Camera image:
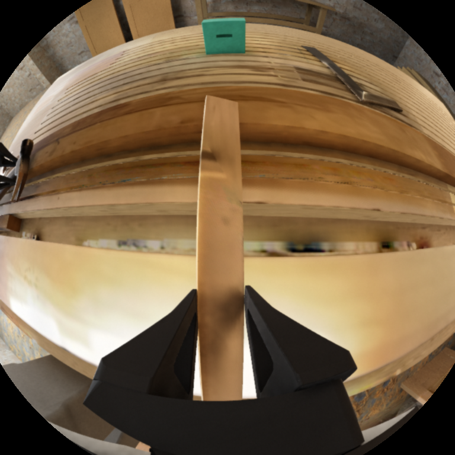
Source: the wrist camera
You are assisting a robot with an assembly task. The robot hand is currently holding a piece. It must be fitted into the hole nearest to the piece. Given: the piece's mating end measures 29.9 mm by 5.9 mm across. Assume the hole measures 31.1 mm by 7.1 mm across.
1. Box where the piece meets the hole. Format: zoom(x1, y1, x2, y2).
zoom(110, 0, 330, 220)
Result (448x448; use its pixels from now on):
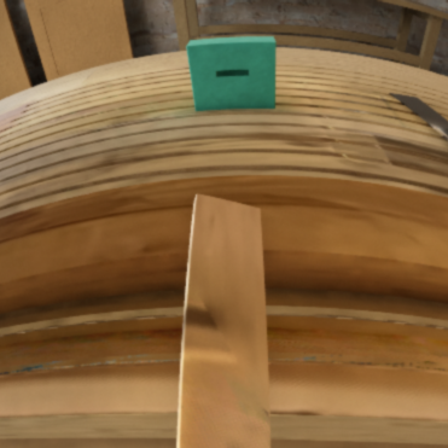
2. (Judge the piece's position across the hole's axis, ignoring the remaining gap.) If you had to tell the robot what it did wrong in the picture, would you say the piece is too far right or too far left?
I'd say it's too far right.
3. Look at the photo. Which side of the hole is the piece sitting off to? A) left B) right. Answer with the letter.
B
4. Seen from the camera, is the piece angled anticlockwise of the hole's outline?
No
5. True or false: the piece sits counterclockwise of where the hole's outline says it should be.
False.
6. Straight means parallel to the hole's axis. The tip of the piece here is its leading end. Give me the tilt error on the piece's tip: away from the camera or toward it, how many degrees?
Toward the camera, 2.9°
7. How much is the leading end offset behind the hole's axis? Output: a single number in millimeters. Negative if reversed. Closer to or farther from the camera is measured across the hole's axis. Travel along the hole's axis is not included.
-9.6
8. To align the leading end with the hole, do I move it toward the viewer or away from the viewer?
away
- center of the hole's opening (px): [232, 73]
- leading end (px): [227, 204]
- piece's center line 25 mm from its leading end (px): [226, 240]
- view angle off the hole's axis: 16.1°
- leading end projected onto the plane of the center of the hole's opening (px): [235, 65]
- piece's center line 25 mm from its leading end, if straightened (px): [225, 238]
